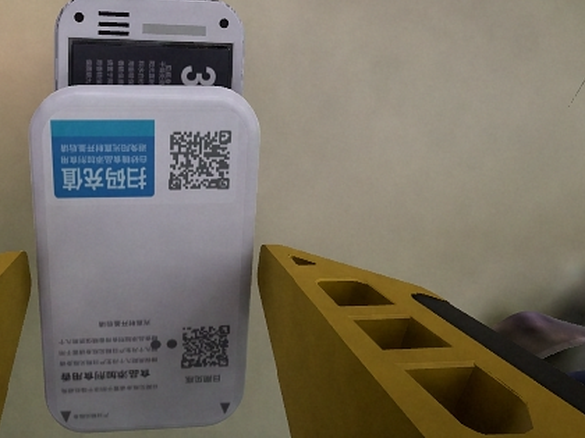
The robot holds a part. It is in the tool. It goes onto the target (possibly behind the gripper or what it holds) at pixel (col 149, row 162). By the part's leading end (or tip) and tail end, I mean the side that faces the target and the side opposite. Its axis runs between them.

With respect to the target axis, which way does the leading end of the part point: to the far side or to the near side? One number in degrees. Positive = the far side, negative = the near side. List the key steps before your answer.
If it were straight, the part would be seen about 31° from end-on
It's seen about 36° from end-on
Its tail end leans 36 - 31 = 5° to the far side, so its leading end points to the near side
Final answer: -5
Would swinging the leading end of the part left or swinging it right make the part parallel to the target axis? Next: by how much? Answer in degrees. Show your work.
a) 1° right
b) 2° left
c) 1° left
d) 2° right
Leading end at (146, 266)
10 mm back along its center line: (146, 292)
If it were straight, that would be at (147, 289)
The difference has a component of 1.3 px left
At about 3.96 px/mm, that's 1.3 / 3.96 = 0.3 mm
Its tail end leans asin(0.3 / 10) = 2° that way, so its leading end points right
Final answer: b
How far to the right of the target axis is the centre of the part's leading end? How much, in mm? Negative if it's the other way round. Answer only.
-2.5
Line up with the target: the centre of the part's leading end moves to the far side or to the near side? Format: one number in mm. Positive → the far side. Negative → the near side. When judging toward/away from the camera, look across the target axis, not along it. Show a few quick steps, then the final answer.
Leading end at (146, 266), target at (149, 162)
Gap along the axis ≈ 8.7 mm
Pushed straight on, it lands at (146, 250)
Its miss has a component of 87.4 px to the far side
Scale that way ≈ 3.14 px/mm
Offset = 87.4 / 3.14 = 27.8 mm
Final answer: -27.8
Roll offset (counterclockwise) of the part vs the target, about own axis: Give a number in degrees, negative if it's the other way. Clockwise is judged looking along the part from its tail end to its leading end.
1
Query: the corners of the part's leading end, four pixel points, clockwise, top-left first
(27, 84), (260, 85), (241, 411), (49, 422)
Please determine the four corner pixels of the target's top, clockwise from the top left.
(69, 42), (231, 47), (222, 272), (69, 277)
